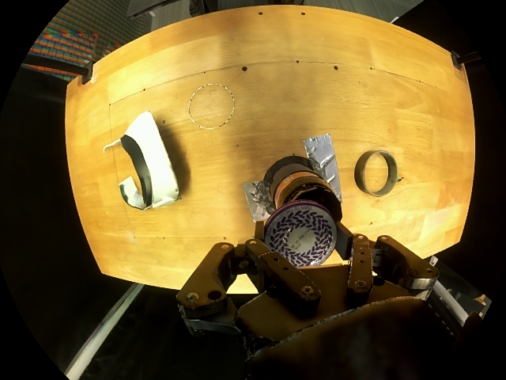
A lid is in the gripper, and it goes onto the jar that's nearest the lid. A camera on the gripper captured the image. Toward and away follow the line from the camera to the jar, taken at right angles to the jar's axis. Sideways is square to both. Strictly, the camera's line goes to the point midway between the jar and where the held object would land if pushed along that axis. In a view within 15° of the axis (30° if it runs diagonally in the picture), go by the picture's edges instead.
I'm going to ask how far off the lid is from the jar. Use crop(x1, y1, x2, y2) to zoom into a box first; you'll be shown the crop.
crop(210, 170, 370, 330)
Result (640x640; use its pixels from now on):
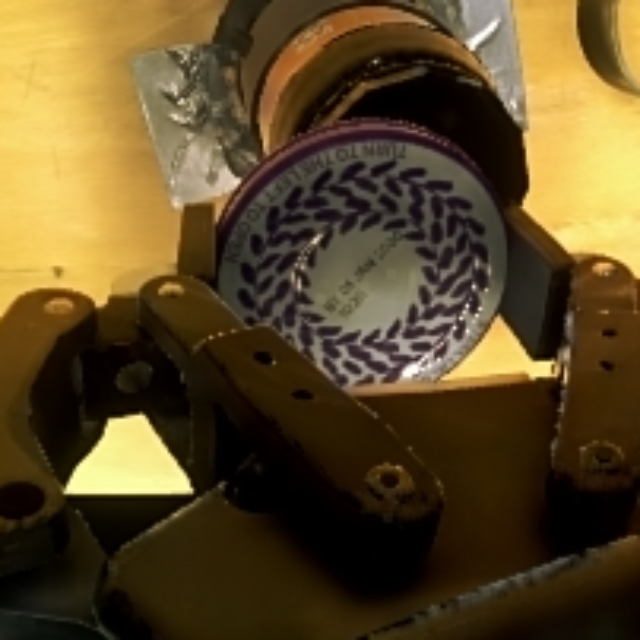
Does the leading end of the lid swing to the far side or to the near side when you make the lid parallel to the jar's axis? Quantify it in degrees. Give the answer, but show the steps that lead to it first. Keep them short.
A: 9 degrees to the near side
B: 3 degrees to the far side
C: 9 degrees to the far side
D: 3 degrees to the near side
If it were straight, the lid would be seen about 31° from end-on
It's seen about 28° from end-on
Its rear end leans 31 - 28 = 3° to the near side, so its leading end points to the far side
Answer: D
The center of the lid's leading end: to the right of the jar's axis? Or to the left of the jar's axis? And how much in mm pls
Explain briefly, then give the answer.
Leading end at (359,265), jar at (419,192)
Gap along the axis ≈ 22.6 mm
Pushed straight on, it lands at (343,222)
Its miss has a component of 82.0 px left
Scale that way ≈ 4.06 px/mm
Offset = 82.0 / 4.06 = 20.2 mm
Answer: left, 20.2 mm
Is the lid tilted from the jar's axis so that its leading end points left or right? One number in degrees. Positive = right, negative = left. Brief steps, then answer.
Leading end at (359,265)
10 mm back along its center line: (368,286)
If it were straight, that would be at (368,288)
The difference has a component of 1.6 px right
At about 4.87 px/mm, that's 1.6 / 4.87 = 0.3 mm
Its rear end leans asin(0.3 / 10) = 2° that way, so its leading end points left
Answer: -2
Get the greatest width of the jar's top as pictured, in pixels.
237 px
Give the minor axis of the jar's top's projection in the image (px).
207 px
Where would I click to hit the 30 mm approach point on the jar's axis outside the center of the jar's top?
(455,246)
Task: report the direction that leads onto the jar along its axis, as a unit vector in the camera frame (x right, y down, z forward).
[0.06, -0.24, 0.97]
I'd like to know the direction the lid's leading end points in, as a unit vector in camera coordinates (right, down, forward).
[0.06, -0.18, 0.98]
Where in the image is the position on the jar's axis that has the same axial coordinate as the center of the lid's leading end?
(446,231)
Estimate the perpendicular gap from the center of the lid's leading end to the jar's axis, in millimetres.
20.3 mm
